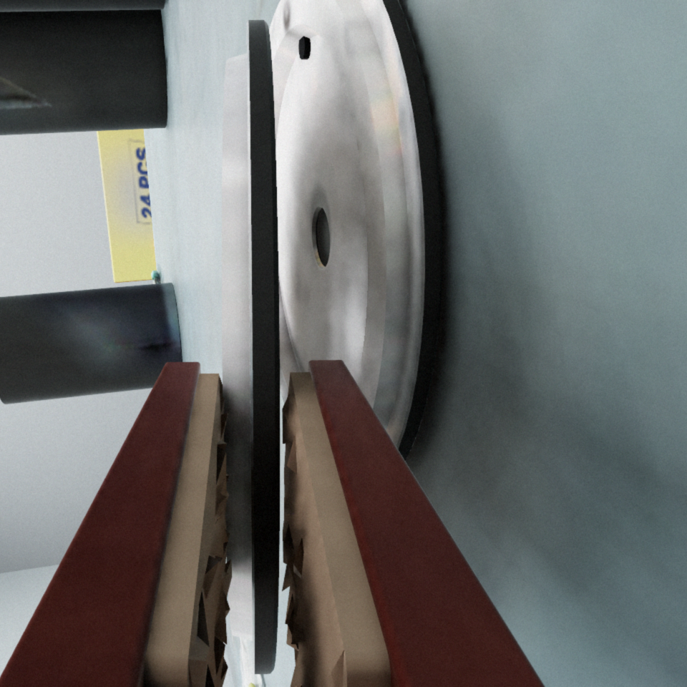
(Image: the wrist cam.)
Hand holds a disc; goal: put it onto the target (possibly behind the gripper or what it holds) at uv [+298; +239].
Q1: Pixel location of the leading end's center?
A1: [266, 346]
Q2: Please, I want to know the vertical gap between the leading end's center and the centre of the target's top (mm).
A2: 10.9
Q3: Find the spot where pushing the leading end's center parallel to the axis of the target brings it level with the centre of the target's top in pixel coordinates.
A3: [331, 339]
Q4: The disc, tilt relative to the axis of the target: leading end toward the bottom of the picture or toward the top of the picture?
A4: down
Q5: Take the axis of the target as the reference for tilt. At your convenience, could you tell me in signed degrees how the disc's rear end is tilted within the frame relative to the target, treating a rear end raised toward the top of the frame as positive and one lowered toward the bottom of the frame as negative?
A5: +5°
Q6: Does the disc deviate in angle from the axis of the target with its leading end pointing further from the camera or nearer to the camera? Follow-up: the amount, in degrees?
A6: 10 degrees nearer
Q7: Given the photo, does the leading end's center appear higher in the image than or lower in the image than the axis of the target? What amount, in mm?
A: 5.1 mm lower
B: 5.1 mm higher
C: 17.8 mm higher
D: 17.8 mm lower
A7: D
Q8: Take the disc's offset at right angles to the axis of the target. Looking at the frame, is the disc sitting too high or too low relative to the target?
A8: Too low
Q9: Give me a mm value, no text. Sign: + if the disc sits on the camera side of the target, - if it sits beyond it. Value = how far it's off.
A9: 16.0
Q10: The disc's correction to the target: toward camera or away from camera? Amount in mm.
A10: Away from camera, 16.0 mm.
